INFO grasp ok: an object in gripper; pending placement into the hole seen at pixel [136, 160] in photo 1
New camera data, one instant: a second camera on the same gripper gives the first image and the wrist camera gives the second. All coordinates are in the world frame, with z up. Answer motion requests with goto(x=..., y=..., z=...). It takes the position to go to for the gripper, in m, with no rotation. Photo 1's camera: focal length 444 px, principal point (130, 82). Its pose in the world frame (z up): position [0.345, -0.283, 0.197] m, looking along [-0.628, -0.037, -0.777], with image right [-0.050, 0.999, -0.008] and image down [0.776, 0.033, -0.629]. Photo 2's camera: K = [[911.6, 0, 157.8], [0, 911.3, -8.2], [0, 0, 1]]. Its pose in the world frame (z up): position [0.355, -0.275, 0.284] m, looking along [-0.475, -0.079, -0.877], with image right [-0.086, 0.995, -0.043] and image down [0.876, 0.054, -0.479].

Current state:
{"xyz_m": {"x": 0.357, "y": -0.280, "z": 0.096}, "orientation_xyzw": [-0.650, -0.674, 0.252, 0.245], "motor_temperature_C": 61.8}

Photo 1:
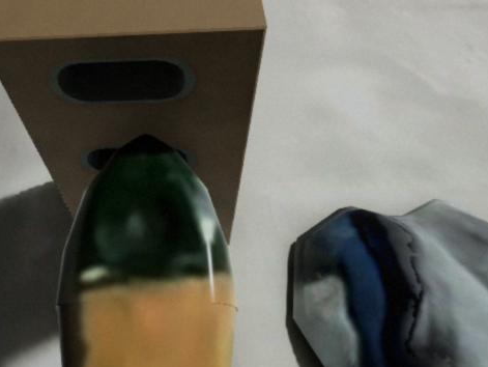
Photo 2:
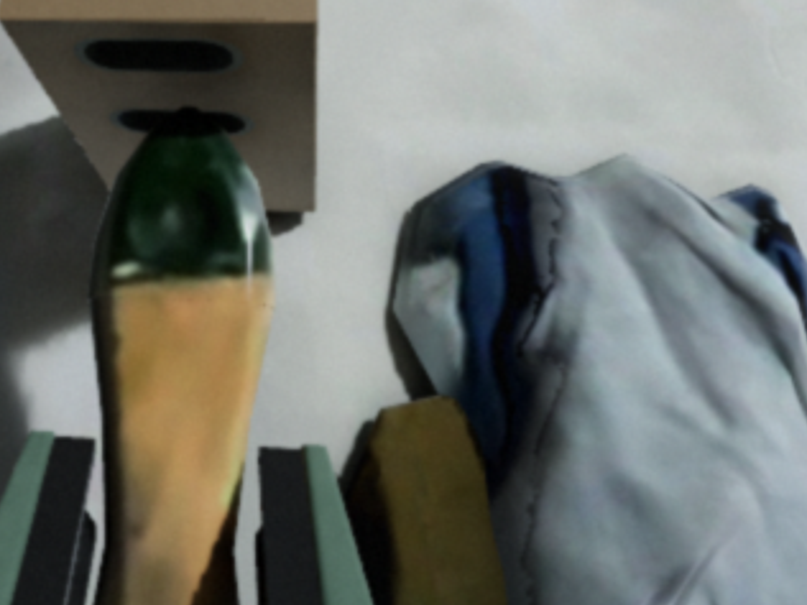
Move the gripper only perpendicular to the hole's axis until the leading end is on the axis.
goto(x=0.357, y=-0.282, z=0.076)
